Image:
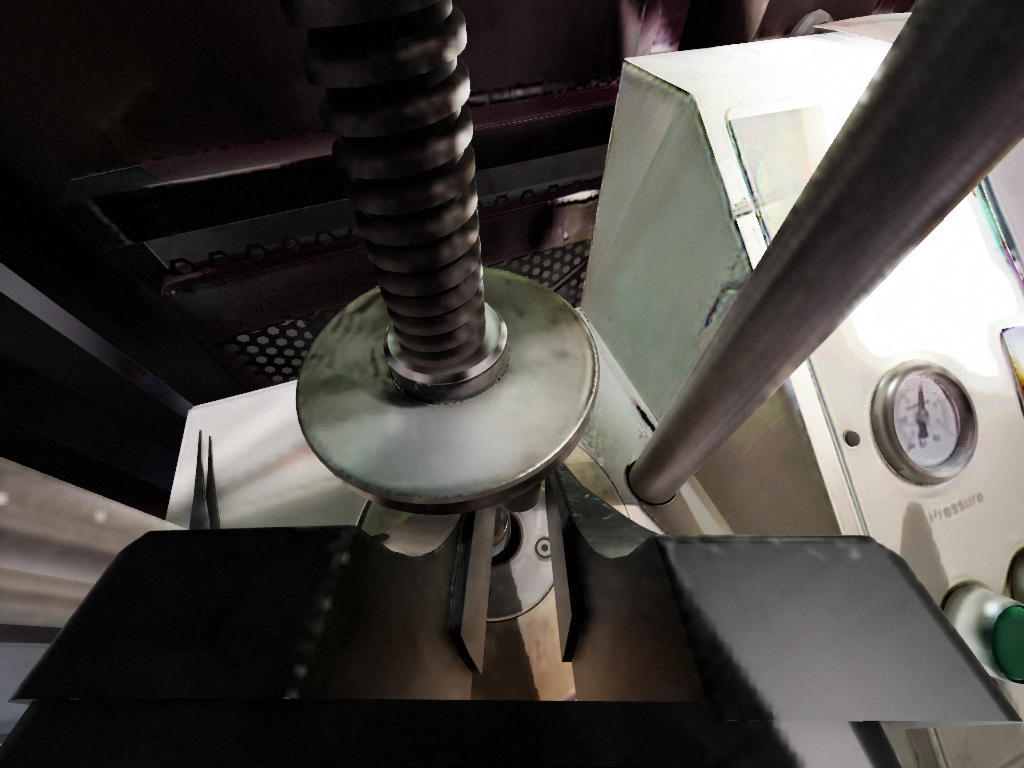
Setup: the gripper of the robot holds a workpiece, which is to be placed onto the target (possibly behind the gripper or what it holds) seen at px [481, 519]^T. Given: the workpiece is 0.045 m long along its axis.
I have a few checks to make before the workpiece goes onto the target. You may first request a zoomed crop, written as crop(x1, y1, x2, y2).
crop(440, 440, 630, 630)
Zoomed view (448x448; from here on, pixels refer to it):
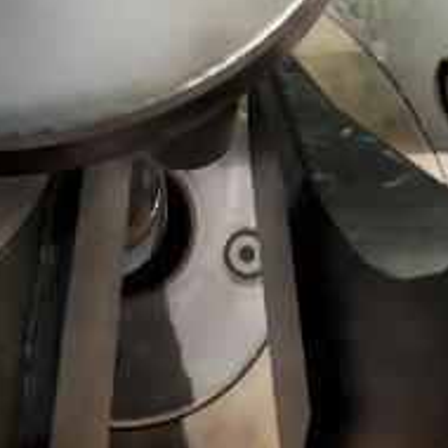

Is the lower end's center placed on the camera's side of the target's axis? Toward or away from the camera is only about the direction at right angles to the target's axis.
No

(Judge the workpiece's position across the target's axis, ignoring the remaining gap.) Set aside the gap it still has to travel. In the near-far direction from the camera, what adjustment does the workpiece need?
Move it nearer the camera.

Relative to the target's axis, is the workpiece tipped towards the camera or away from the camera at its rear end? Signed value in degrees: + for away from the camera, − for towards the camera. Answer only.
8

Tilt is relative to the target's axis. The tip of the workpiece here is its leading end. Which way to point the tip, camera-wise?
Away from the camera.

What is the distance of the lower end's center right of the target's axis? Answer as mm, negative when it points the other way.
17

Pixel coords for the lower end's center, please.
(186, 124)

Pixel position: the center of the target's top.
(98, 186)

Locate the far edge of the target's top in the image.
(92, 122)

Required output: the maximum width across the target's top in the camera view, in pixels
139

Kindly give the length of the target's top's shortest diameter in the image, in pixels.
130

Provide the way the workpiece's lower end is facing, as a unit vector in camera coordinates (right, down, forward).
[0.02, 0.69, 0.72]

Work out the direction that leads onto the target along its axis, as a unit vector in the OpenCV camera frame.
[0.01, 0.59, 0.80]

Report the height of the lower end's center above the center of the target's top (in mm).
11

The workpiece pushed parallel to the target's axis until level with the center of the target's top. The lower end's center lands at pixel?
(186, 145)

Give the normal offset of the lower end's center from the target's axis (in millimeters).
18
